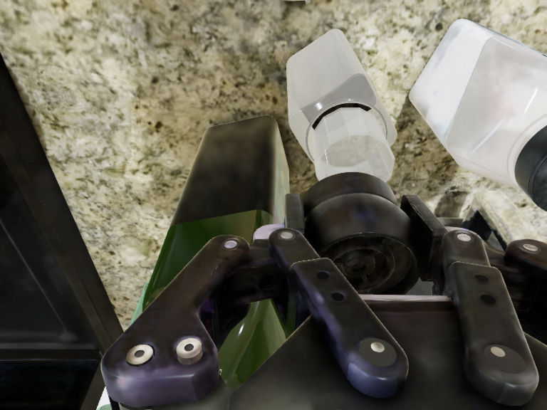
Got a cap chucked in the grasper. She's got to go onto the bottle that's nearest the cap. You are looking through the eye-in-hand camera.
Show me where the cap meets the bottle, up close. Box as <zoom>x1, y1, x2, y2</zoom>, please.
<zoom>240, 70, 480, 310</zoom>
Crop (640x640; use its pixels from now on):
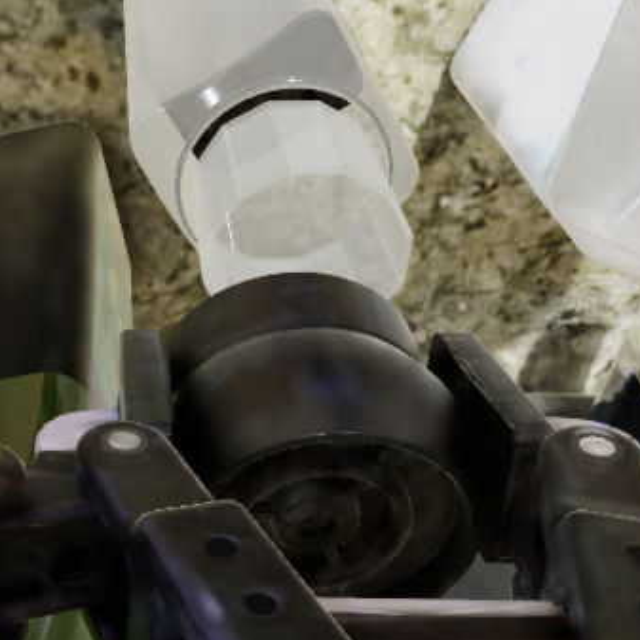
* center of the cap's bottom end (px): [282, 379]
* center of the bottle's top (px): [306, 260]
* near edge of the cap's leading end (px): [252, 277]
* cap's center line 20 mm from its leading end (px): [300, 458]
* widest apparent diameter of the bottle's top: 210 px
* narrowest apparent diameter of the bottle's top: 171 px
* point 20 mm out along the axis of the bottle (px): [324, 318]
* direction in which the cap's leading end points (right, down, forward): [0.00, -0.63, 0.78]
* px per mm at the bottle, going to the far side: 4.2
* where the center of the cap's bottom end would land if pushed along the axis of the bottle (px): [262, 292]

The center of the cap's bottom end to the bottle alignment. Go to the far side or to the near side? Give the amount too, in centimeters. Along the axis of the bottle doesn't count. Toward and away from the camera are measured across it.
near side, 0.47 cm

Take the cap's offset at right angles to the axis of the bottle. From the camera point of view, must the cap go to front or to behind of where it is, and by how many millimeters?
To front, 4.7 mm

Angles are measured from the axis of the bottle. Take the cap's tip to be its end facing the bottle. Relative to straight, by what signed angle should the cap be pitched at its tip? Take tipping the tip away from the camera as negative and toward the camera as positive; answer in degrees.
-2°
